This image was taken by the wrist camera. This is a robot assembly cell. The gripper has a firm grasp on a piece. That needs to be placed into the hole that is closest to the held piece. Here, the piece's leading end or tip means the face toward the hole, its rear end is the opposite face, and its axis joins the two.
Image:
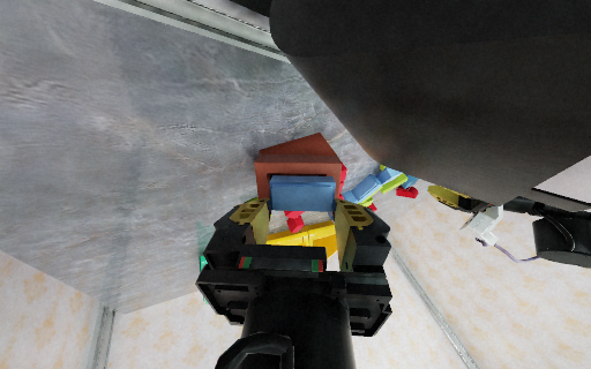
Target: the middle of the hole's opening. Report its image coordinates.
(296, 187)

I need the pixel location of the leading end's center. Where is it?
(302, 189)

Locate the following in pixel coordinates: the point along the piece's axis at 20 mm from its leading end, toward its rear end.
(302, 197)

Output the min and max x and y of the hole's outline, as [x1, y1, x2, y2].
[266, 173, 326, 200]

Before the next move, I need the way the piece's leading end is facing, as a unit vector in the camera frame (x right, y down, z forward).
[0.06, -0.35, 0.94]

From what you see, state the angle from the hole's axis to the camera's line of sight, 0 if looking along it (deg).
26 deg

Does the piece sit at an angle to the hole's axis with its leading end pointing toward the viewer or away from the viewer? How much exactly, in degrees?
Away, 4 deg

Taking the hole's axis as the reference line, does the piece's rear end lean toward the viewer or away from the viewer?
Toward

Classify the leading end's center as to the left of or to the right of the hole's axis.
Right

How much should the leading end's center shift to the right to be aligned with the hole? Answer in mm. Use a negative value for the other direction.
-6.9

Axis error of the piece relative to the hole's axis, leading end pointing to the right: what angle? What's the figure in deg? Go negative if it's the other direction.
1

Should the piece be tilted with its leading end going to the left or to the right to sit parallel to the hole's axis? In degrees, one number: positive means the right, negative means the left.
-1
